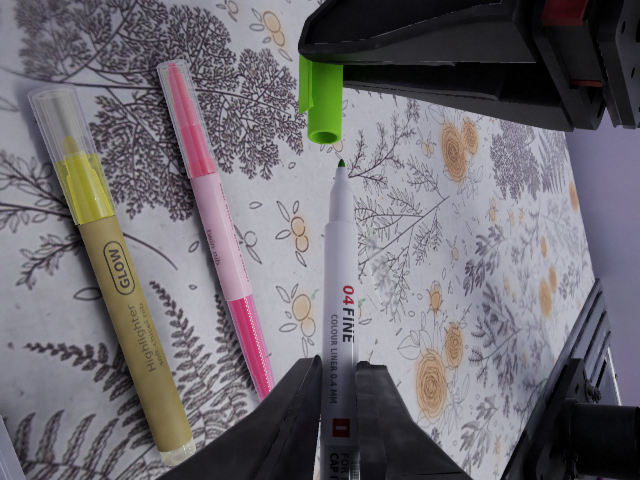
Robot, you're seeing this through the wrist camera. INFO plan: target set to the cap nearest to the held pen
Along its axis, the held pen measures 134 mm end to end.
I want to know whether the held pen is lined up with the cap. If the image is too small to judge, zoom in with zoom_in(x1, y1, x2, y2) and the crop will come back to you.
zoom_in(270, 100, 440, 270)
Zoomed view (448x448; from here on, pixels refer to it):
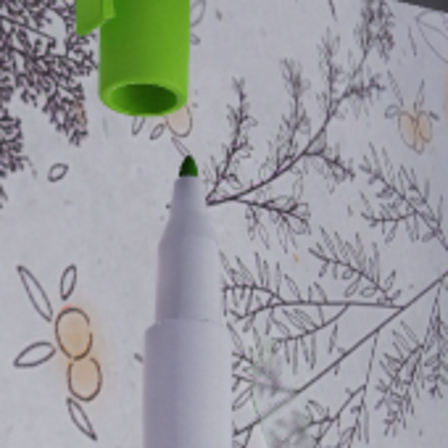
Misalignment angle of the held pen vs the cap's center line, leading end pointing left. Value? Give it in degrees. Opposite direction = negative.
0
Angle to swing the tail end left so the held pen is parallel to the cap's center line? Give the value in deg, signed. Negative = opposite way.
0
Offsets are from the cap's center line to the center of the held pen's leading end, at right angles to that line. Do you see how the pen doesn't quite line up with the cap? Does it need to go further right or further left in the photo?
It needs to go further left.
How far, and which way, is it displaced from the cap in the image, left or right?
5.8 mm right
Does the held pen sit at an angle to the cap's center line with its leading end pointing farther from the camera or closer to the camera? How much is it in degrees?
7 degrees farther
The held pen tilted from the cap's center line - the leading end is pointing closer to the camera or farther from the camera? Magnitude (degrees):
7 degrees farther
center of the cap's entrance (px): x=143, y=98
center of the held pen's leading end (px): x=188, y=156
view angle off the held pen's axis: 61 degrees
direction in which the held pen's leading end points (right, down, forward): [0.02, -0.93, 0.35]
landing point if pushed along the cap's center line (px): x=189, y=99
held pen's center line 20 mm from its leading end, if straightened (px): x=186, y=313
